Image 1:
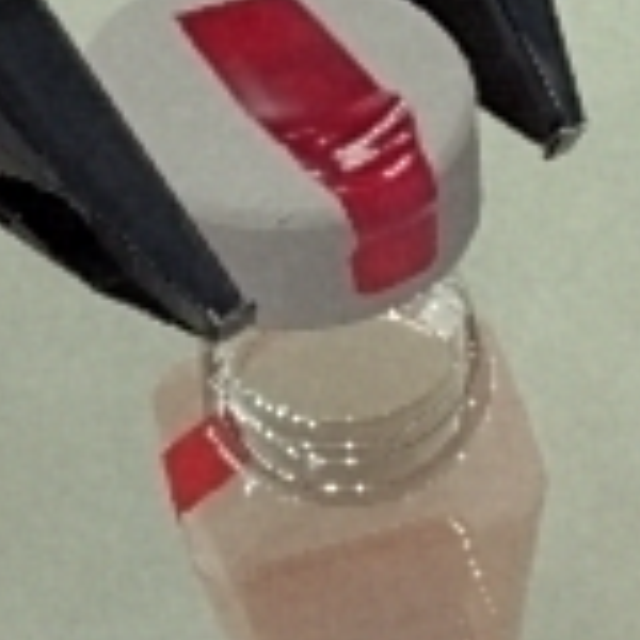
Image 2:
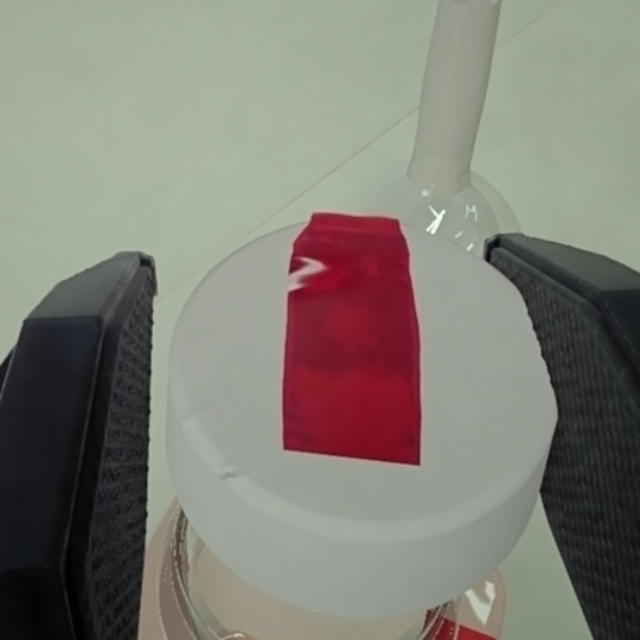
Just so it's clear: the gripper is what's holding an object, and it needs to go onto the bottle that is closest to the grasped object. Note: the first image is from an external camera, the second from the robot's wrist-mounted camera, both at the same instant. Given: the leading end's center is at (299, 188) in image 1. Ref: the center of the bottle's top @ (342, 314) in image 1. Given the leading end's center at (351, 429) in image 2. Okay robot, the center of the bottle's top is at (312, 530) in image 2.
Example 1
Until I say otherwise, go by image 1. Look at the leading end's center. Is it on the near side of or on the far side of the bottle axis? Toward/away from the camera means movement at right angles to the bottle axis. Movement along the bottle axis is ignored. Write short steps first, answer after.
Image 1: leading end at (299, 188), bottle at (342, 314)
Image 2: leading end at (351, 429), bottle at (312, 530)
Let g be the gap along the axis, d the offset away from image 1's camera, and s the offset to the right in image 1
s ≈ -3.1 mm
In image 1 it looks 14.1 mm out along the axis: 0.62 g + 0.79 d + 0.01 s = 14.1
In image 2 it looks 10.7 mm out along the axis: 0.45 g - 0.82 d + 0.34 s = 10.7
Solving: g = 24.2 mm, d = -1.1 mm
Answer: Near side

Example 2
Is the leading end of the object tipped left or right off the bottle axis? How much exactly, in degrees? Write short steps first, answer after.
Leading end at (299, 188)
10 mm back along its center line: (288, 115)
If it were straight, that would be at (289, 116)
The difference has a component of 0.4 px left
At about 10.23 px/mm, that's 0.4 / 10.23 = 0.0 mm
Its top leans asin(0.0 / 10) = 0° that way
Answer: 0°

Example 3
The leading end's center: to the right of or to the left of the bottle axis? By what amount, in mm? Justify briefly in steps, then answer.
Leading end at (299, 188), bottle at (342, 314)
Gap along the axis ≈ 24.2 mm
Pushed straight on, it lands at (318, 322)
Its miss has a component of 24.7 px left
Scale that way ≈ 7.88 px/mm
Offset = 24.7 / 7.88 = 3.1 mm
Answer: 3.1 mm left

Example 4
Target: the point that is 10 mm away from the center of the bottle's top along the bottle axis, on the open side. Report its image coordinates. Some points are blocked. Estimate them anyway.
(337, 264)

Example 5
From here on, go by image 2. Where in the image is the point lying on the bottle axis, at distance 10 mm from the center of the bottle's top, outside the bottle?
(316, 490)

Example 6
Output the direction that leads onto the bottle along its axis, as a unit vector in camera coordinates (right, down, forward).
[0.00, 0.73, 0.68]

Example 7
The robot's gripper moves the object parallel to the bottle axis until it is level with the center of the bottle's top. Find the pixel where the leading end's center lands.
(338, 535)
